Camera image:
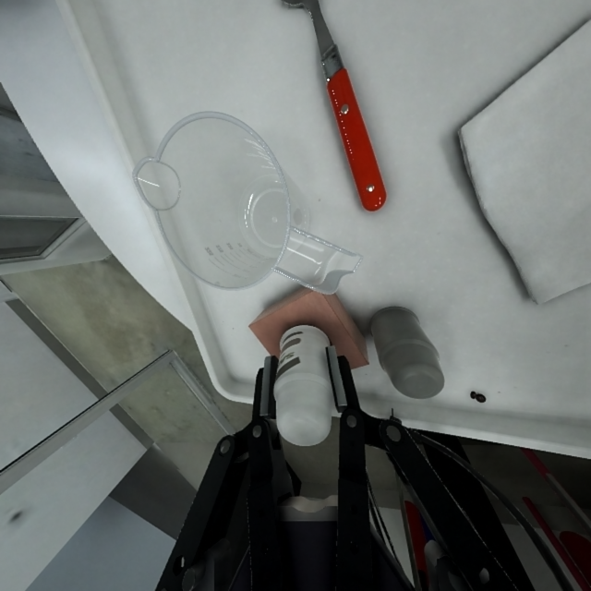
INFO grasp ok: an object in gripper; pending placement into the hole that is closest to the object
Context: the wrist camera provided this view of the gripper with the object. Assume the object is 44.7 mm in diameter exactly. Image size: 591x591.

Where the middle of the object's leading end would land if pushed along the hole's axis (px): (306, 340)
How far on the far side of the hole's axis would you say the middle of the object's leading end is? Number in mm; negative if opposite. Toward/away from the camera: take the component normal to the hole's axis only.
-7
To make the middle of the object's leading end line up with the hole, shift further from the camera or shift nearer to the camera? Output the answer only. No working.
Further
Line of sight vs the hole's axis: 40°
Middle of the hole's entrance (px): (306, 346)
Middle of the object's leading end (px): (304, 345)
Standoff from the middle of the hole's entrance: 7 mm
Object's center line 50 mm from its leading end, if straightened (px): (287, 393)
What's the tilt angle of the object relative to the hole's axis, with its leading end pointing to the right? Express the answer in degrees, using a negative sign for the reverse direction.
-12
